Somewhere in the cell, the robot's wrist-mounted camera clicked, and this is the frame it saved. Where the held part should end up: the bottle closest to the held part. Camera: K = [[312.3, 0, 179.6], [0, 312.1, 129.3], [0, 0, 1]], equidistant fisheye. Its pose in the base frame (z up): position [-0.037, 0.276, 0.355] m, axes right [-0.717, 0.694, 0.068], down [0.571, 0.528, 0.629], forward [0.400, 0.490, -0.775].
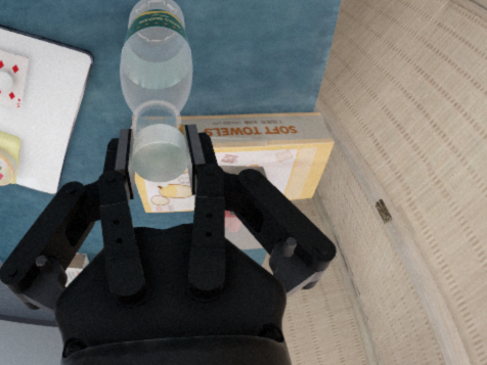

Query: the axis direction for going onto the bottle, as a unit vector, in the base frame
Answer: [0.00, 0.00, -1.00]
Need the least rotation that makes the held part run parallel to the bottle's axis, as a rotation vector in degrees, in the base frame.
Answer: [-1, 1, 0]
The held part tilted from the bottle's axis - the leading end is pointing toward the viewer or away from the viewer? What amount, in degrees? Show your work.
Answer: Leading end at (159, 144)
10 mm back along its center line: (160, 156)
If it were straight, that would be at (159, 156)
The difference has a component of 0.3 px toward the viewer
At about 1.28 px/mm, that's 0.3 / 1.28 = 0.2 mm
Its tail end leans asin(0.2 / 10) = 1° that way, so its leading end points away from the viewer
Final answer: Away, 1°
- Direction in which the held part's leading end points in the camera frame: [-0.07, -0.61, 0.79]
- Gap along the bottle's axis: 2.9 mm
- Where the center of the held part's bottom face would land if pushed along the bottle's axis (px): (159, 141)
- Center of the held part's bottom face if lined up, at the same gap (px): (156, 142)
